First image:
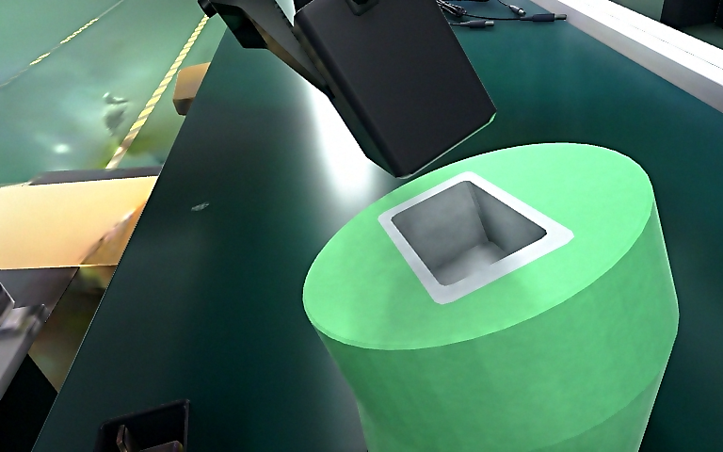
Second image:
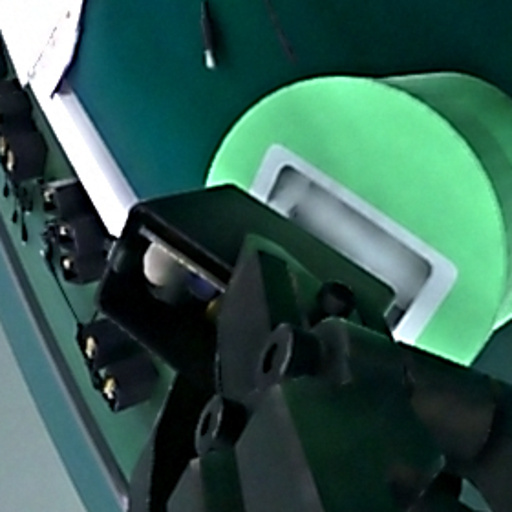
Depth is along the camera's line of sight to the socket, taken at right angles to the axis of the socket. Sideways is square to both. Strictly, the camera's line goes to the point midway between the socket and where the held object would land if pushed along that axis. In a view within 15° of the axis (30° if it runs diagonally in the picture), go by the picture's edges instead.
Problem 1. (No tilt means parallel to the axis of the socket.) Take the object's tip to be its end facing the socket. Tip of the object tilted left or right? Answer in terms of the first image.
Right

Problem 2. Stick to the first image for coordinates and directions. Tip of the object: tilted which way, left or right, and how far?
9° to the right

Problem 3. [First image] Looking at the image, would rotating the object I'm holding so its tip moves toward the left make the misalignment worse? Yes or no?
No

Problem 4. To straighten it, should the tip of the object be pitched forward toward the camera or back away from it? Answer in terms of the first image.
The tip should be pitched back away from the camera.

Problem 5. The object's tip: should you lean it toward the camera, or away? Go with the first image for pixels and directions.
away
